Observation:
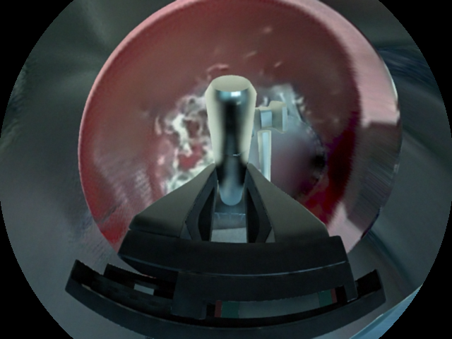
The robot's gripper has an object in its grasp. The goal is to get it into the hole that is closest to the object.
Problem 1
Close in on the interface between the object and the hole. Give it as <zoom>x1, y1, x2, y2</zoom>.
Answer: <zoom>130, 70, 350, 290</zoom>
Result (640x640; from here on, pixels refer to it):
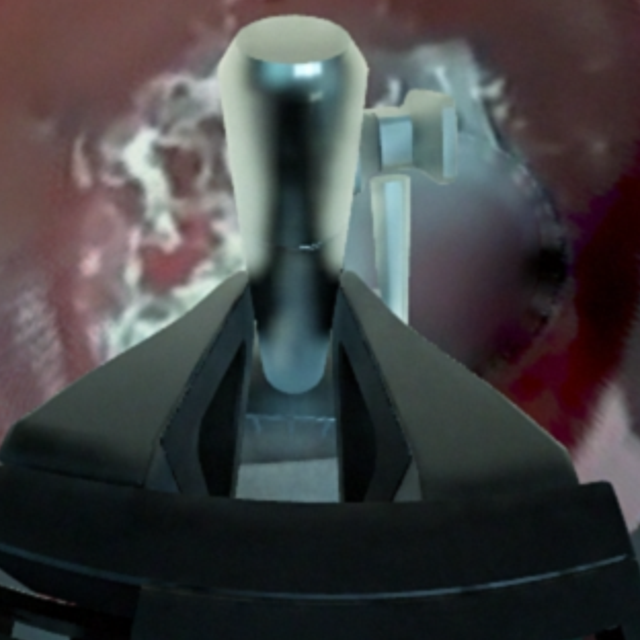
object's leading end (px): [293, 404]
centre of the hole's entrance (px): [301, 425]
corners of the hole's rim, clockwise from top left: [235, 395], [359, 386], [369, 454], [238, 465]
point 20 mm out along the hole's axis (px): [303, 408]
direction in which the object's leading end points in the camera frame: [0.03, 0.54, 0.84]
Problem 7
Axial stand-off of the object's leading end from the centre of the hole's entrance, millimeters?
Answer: Hard to tell from this far: roughly 7 to 27 mm. A closer look would settle it.
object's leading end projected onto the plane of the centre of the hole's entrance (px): [292, 423]
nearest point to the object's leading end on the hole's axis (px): [303, 406]
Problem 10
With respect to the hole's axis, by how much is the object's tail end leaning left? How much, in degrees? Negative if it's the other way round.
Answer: +1
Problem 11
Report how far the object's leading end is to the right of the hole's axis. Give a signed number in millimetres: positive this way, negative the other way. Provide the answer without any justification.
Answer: -3.6
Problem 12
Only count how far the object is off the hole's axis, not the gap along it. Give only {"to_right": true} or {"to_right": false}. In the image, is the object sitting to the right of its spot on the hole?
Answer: {"to_right": false}
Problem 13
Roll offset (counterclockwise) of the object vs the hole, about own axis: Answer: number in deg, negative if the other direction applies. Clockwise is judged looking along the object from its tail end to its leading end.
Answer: -9
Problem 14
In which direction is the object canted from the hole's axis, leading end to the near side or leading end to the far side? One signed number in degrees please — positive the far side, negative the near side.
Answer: +4
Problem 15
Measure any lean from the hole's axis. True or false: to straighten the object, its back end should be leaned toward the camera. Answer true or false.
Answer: false
